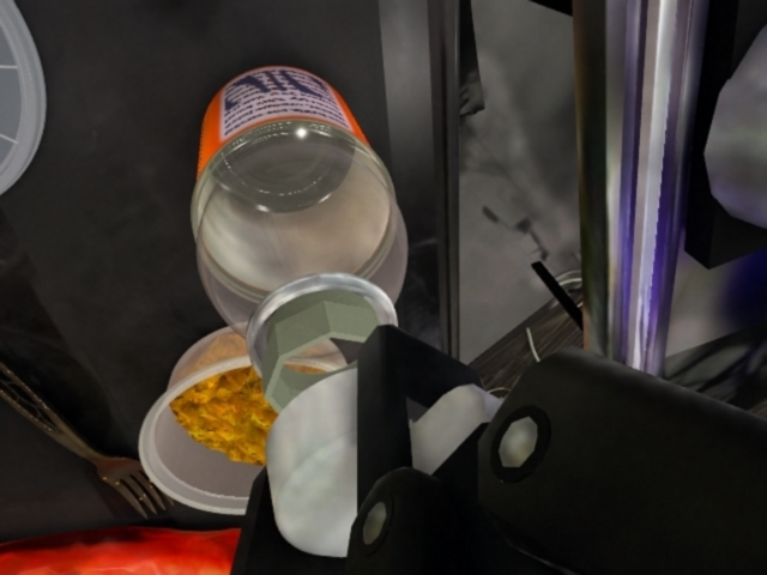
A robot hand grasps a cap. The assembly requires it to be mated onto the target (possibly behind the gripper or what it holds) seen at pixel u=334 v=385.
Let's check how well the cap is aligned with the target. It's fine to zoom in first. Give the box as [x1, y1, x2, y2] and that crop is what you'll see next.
[180, 255, 500, 575]
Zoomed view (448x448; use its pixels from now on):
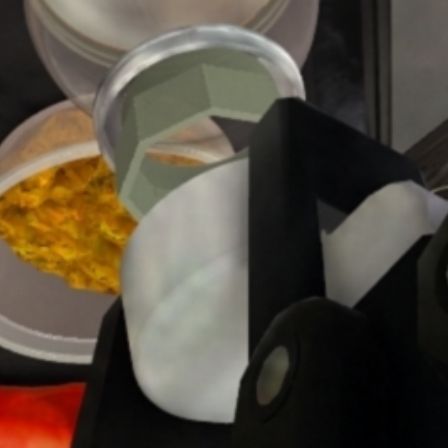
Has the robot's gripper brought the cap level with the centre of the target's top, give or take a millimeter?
No
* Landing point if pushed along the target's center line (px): (232,168)
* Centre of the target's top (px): (217,182)
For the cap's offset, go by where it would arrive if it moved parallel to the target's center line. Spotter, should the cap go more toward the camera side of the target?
No
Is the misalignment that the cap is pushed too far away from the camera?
No
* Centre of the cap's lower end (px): (252,251)
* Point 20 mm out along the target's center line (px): (241,294)
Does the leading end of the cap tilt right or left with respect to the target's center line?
Left
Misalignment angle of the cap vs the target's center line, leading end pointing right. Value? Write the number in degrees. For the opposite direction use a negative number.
-4
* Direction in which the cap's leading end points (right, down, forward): [-0.30, -0.56, 0.77]
